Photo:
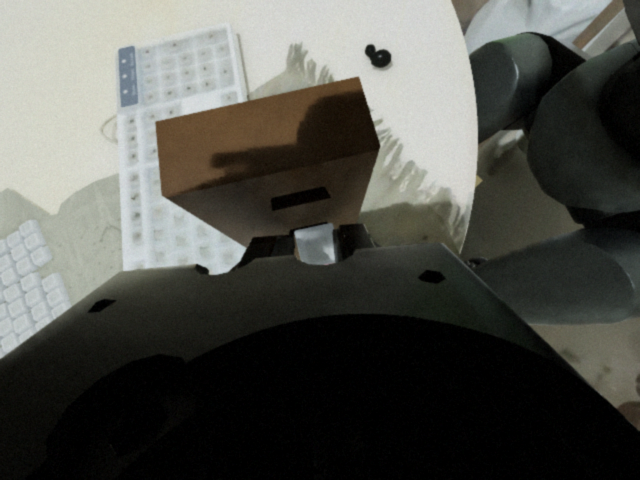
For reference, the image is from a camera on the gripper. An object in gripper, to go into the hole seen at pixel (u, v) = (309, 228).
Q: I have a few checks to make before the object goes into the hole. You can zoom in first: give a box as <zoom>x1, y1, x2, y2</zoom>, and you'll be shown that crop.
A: <zoom>240, 160, 360, 280</zoom>
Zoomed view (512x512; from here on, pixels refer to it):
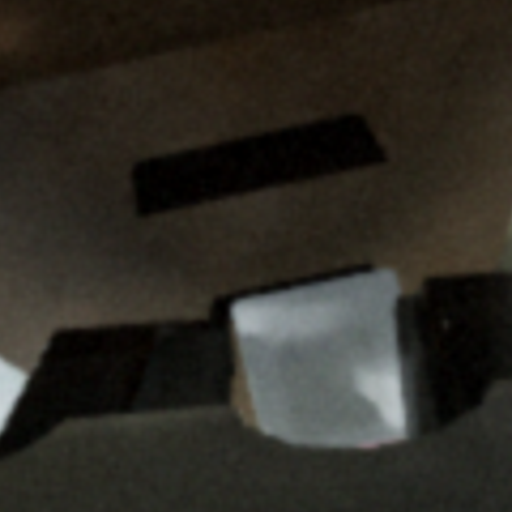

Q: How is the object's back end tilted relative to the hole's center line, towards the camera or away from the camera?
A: Away

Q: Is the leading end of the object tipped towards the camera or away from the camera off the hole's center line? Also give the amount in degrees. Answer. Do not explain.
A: Towards, 26°

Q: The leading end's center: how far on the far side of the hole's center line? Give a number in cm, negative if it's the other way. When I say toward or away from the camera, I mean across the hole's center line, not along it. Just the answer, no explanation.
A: -1.33

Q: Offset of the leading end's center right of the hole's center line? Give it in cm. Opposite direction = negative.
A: +0.17

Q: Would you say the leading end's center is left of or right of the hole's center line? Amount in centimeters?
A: Right, 0.17 cm

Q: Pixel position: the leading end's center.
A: (312, 289)

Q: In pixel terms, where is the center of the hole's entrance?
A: (295, 293)

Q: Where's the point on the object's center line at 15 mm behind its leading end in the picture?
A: (345, 440)

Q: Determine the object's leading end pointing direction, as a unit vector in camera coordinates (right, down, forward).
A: [-0.21, -0.95, -0.21]

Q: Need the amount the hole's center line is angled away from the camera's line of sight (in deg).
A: 74°

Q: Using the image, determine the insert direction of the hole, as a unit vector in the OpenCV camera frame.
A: [-0.22, -0.95, 0.23]

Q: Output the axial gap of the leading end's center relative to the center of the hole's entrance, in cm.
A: 0.38 cm

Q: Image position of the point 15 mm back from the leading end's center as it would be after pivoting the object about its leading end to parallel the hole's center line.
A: (347, 446)

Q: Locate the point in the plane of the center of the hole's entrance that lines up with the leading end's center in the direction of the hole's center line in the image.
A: (303, 251)

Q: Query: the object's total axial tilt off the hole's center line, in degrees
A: 26°
